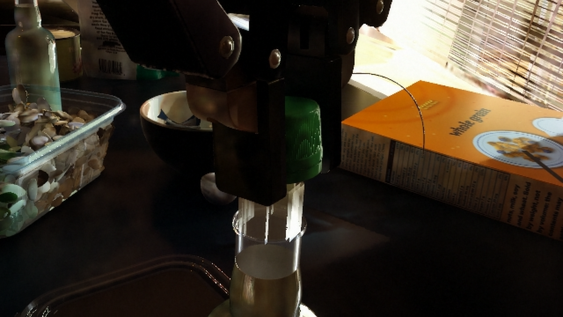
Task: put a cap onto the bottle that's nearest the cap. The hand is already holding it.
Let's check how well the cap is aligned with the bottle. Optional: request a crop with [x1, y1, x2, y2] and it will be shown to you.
[200, 110, 340, 250]
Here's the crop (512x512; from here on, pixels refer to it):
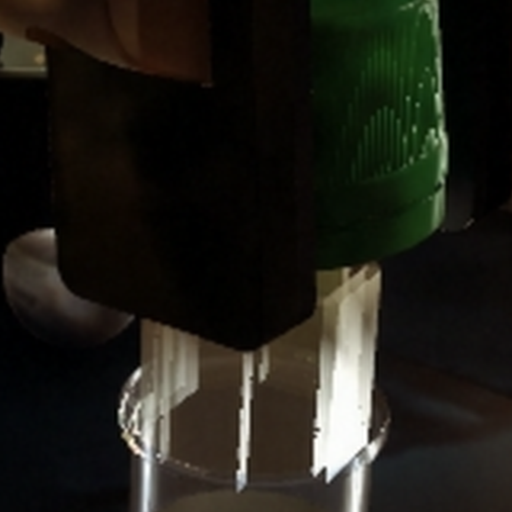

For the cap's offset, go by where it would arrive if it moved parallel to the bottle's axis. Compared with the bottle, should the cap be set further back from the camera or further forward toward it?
Further forward

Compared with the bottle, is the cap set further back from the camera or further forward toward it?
Further back

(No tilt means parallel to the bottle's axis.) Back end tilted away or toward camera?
away

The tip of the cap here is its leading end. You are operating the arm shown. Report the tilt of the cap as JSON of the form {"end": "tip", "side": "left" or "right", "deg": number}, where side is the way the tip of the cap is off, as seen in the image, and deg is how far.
{"end": "tip", "side": "right", "deg": 7.0}

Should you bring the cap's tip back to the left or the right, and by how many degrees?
The left, 7.0°

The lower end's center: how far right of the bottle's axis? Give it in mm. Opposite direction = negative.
+3

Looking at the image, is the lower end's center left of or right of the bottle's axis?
Right

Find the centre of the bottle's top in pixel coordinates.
[262, 258]

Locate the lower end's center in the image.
[301, 218]

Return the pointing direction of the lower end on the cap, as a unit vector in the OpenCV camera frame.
[0.07, 0.93, 0.35]

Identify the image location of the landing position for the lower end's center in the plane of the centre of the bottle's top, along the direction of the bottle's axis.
[299, 254]

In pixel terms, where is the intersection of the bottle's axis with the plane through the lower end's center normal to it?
[264, 221]
